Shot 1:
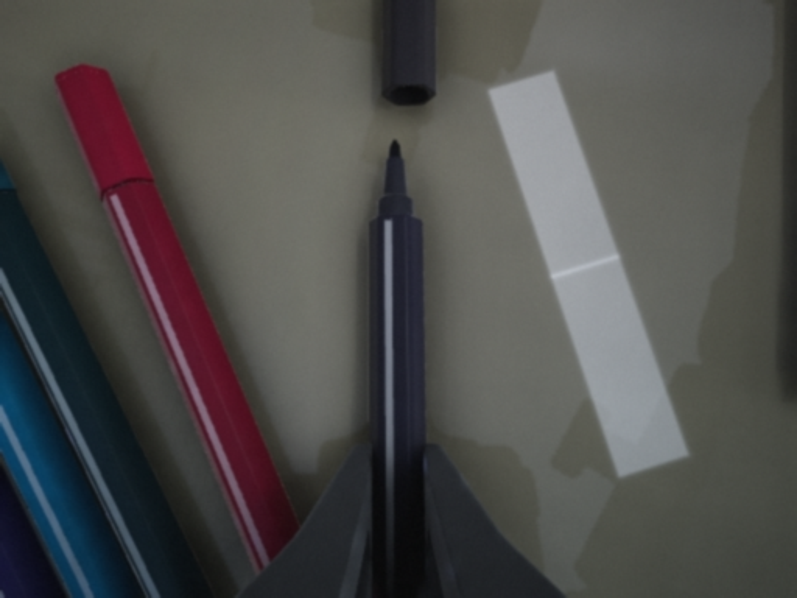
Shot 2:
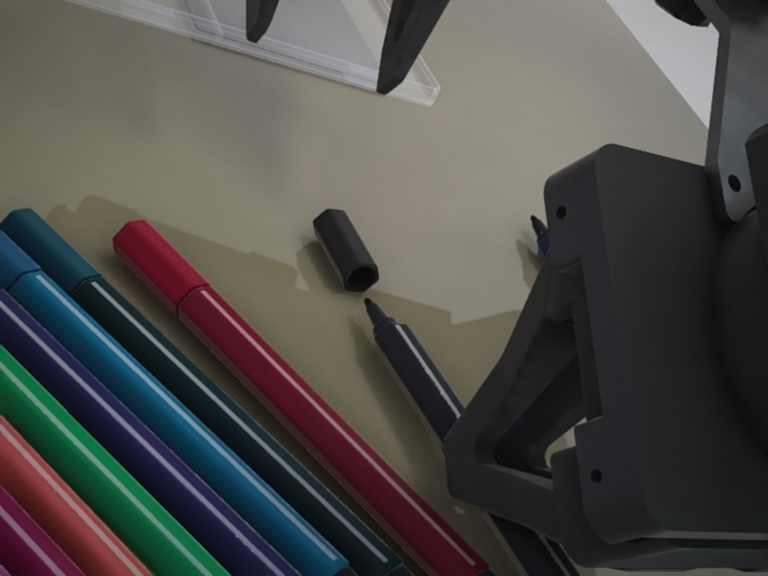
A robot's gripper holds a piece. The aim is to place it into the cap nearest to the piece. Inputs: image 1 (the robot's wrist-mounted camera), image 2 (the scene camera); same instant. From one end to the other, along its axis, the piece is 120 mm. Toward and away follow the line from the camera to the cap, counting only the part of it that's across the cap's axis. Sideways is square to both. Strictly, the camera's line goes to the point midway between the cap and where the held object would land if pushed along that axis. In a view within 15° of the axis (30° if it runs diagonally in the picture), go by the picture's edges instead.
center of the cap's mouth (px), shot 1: [408, 95]
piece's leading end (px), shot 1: [394, 139]
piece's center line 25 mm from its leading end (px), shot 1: [396, 256]
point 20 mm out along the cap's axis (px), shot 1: [408, 188]
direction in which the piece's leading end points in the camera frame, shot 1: [-0.01, -0.99, 0.16]
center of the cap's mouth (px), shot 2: [361, 278]
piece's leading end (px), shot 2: [365, 298]
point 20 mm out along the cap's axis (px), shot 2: [388, 324]
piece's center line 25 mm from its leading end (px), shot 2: [403, 354]
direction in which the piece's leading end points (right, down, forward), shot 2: [-0.40, -0.58, 0.71]
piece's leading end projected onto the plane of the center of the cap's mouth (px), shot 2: [353, 276]
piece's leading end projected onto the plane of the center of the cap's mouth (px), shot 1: [395, 94]

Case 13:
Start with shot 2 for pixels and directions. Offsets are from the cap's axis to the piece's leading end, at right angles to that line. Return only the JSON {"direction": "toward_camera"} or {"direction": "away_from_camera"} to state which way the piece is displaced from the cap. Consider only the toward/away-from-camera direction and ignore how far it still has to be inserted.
{"direction": "toward_camera"}

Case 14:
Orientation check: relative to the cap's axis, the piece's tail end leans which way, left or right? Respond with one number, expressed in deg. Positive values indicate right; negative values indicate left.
3

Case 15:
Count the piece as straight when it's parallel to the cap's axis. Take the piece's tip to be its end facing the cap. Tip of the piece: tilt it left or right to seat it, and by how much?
Right by 3°

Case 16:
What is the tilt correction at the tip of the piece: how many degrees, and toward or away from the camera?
2° toward the camera

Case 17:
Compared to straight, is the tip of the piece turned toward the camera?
No
